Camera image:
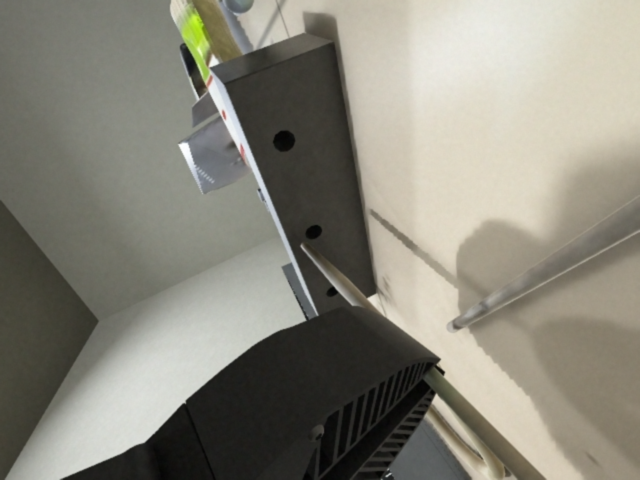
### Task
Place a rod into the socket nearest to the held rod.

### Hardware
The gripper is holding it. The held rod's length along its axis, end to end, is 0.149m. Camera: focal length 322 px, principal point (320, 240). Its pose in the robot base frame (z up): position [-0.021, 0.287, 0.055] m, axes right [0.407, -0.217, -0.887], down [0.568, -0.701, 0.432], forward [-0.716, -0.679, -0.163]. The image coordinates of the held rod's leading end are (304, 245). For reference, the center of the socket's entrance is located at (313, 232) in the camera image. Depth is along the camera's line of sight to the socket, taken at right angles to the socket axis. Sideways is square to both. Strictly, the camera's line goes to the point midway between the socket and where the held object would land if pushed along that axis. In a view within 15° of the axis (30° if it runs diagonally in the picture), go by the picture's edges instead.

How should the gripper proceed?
Tilt the rod's rear end 7.2° left and 5.1° to the far side, pivoting on its leading end. Move the rod 7.6 mm right. Then push it straight in.

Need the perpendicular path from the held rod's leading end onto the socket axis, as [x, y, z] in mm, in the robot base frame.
[0.0, 1.8, -7.4]

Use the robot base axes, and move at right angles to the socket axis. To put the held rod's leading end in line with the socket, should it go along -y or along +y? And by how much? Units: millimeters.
+y, 1.8 mm

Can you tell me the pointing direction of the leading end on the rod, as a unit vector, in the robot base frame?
[-0.99, -0.11, 0.11]

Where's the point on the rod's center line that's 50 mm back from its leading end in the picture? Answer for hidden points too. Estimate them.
(360, 303)

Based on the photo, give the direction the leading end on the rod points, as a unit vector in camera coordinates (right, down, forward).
[-0.47, -0.44, 0.77]

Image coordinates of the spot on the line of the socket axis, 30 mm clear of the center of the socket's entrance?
(340, 269)

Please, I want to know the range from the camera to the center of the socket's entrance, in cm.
16.5 cm

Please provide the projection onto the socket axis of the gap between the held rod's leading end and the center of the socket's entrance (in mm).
3.6 mm

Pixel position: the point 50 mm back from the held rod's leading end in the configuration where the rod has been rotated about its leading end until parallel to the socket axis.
(351, 318)
